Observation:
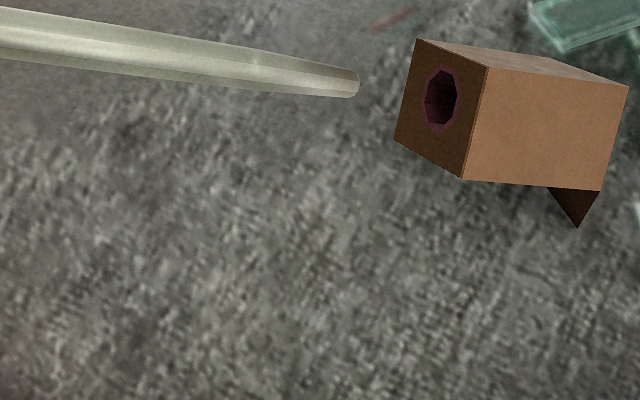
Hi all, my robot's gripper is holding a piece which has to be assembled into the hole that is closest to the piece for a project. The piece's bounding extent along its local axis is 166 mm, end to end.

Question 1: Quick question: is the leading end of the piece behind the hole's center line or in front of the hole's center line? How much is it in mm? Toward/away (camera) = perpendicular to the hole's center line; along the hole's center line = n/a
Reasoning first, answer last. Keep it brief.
Leading end at (354, 84), hole at (440, 99)
Gap along the axis ≈ 28.1 mm
Pushed straight in, it lands at (446, 95)
Its miss has a component of 5.2 px toward the viewer
Scale that way ≈ 2.06 px/mm
Offset = 5.2 / 2.06 = 2.5 mm
Answer: in front, 2.5 mm
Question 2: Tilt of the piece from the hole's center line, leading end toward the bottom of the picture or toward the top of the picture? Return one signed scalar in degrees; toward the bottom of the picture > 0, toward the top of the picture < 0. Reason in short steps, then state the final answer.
Leading end at (354, 84)
50 mm back along its center line: (170, 56)
If it were straight, that would be at (169, 61)
The difference has a component of 4.6 px toward the top of the picture
At about 4.28 px/mm, that's 4.6 / 4.28 = 1.1 mm
Its rear end leans asin(1.1 / 50) = 1° that way, so its leading end points toward the bottom of the picture
Answer: 1
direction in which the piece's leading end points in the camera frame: [0.88, 0.08, 0.47]
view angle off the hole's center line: 57°
